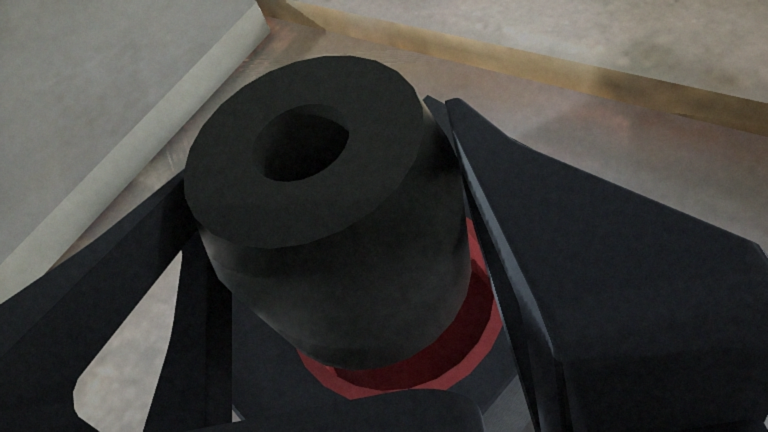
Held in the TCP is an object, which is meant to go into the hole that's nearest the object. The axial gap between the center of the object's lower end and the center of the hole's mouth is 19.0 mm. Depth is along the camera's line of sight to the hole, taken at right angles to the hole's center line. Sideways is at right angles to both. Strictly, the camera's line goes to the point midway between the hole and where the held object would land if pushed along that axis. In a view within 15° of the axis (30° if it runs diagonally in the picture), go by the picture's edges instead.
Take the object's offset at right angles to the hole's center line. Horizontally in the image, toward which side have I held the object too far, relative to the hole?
The left.

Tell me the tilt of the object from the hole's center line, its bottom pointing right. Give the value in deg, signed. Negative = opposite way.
-1

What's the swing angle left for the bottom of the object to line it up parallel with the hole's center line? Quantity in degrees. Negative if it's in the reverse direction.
-1

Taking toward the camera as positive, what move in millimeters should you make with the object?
-2.9 mm
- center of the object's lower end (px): [369, 271]
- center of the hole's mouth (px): [394, 293]
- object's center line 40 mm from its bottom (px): [311, 163]
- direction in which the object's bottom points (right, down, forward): [0.24, 0.57, 0.79]
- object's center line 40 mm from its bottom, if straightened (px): [310, 165]
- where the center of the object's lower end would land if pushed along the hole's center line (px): [388, 307]
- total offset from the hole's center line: 4.2 mm
